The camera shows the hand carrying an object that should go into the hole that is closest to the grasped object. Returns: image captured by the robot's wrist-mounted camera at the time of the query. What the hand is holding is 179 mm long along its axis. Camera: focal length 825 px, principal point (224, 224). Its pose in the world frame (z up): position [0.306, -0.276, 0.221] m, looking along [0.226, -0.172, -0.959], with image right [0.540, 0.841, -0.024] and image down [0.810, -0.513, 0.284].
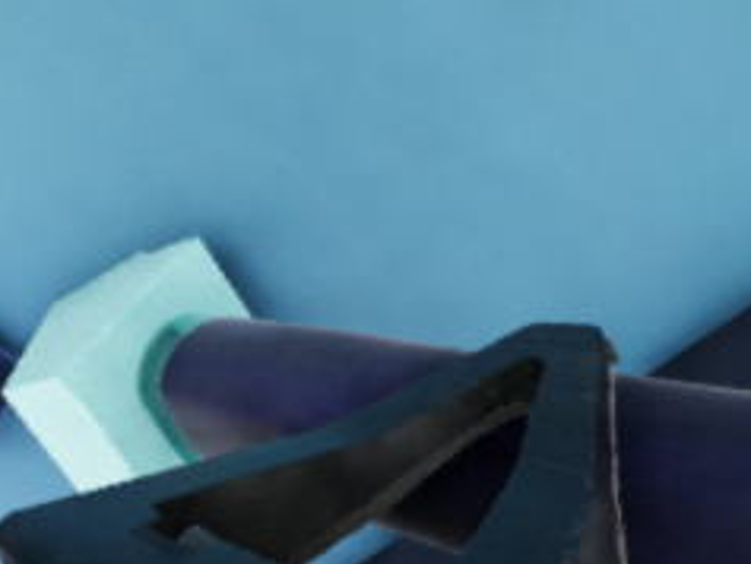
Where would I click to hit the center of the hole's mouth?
(201, 390)

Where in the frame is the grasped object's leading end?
(217, 387)

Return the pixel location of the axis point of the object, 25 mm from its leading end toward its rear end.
(286, 405)

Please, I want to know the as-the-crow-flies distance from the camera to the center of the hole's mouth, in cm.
20.2 cm

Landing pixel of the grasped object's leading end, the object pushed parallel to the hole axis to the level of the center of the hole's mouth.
(200, 390)

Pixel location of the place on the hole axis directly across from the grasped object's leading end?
(217, 387)

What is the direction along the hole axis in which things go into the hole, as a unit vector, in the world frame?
[0.00, -0.83, -0.56]

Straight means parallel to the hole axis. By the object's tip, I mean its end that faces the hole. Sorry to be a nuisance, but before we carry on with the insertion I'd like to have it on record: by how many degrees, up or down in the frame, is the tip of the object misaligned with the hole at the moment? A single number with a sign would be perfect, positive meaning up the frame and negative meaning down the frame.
+15°

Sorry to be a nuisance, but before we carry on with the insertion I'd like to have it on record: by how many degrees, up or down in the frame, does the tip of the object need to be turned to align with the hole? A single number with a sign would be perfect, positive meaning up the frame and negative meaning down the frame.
-15°

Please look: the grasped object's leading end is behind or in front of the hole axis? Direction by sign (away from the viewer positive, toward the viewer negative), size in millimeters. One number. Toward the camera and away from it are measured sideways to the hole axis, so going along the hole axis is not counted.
-0.2

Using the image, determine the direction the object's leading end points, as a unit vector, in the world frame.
[-0.13, -0.64, -0.76]

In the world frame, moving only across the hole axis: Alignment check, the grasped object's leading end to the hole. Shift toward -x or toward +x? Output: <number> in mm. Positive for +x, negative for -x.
0.1

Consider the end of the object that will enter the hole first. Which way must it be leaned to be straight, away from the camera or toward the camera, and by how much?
Toward the camera, 9°

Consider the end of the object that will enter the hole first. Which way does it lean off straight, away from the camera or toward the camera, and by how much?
Away from the camera, 9°
